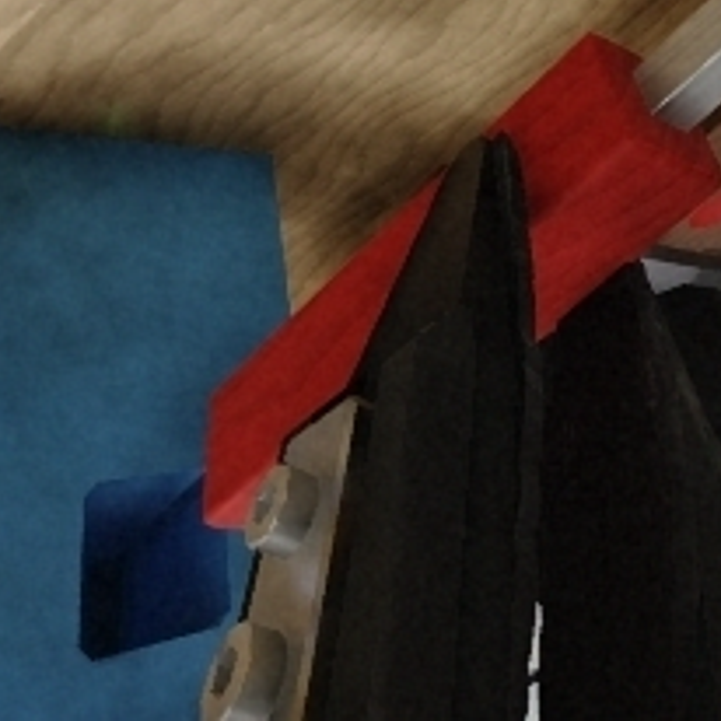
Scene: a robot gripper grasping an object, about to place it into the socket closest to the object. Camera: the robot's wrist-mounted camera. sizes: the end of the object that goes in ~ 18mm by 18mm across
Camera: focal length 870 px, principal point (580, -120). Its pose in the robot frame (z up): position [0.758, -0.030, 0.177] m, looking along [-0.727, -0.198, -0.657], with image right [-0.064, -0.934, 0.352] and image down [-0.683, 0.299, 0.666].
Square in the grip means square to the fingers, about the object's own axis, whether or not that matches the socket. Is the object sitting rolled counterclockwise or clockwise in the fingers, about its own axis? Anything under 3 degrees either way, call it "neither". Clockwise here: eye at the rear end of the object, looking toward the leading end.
Counterclockwise

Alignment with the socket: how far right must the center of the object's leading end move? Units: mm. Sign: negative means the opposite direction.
-2

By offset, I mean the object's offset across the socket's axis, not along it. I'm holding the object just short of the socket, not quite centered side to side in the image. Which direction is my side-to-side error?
Rightward.

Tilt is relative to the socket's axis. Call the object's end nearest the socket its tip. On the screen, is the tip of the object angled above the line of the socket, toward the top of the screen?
No

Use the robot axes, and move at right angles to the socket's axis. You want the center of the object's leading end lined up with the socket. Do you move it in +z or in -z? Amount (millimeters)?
+z, 2 mm

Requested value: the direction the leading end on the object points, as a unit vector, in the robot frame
[-0.62, 0.78, 0.06]

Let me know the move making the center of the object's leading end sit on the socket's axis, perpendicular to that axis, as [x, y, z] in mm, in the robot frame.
[2.6, 2.4, 2.1]

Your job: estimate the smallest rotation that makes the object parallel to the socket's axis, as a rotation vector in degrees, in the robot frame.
[-2, -2, 5]

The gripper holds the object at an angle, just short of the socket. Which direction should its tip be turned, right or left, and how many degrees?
Right, 3 degrees

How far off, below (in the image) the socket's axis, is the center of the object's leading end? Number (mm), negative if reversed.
-3

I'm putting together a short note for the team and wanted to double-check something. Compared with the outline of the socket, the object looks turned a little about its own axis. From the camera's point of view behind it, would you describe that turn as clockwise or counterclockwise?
Clockwise

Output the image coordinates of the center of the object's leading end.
(259, 462)

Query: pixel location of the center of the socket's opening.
(157, 553)

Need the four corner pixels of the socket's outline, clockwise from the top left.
(84, 484), (222, 464), (231, 623), (78, 664)

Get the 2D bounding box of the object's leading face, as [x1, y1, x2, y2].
[195, 390, 315, 537]

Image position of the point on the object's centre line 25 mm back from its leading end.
(366, 366)

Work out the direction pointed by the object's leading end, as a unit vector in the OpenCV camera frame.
[-0.67, 0.69, 0.26]

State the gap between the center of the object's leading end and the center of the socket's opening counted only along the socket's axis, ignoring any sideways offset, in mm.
24 mm

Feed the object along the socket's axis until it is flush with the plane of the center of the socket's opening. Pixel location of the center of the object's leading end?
(180, 532)

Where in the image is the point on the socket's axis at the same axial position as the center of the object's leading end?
(237, 483)
